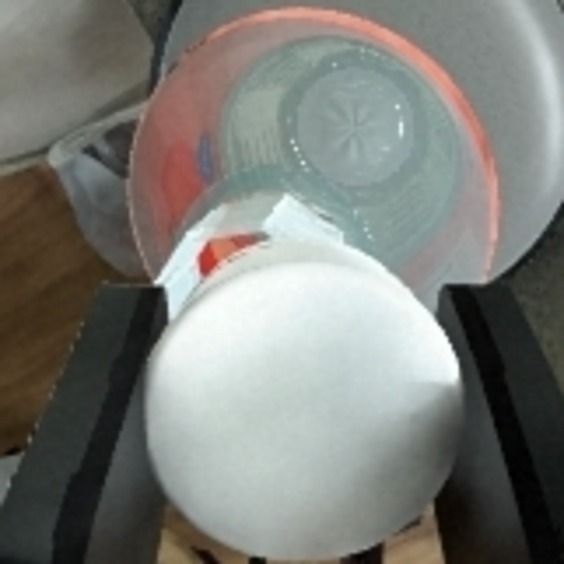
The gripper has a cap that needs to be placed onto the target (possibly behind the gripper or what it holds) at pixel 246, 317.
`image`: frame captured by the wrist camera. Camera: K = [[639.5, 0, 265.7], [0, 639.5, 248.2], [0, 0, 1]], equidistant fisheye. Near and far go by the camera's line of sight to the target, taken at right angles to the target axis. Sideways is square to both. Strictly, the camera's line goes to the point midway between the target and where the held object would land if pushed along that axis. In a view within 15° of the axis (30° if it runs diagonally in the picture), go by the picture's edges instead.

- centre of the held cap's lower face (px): [299, 366]
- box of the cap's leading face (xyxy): [170, 236, 427, 482]
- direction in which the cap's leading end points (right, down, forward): [0.04, -0.09, 0.99]
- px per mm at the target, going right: 8.0
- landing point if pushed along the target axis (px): [303, 351]

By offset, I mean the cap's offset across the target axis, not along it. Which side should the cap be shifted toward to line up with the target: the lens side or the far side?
the lens side

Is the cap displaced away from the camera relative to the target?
Yes

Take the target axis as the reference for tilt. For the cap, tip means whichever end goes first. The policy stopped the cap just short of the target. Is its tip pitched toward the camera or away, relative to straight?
Its tip is pitched away from the camera.

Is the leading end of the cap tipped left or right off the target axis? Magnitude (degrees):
left, 3°
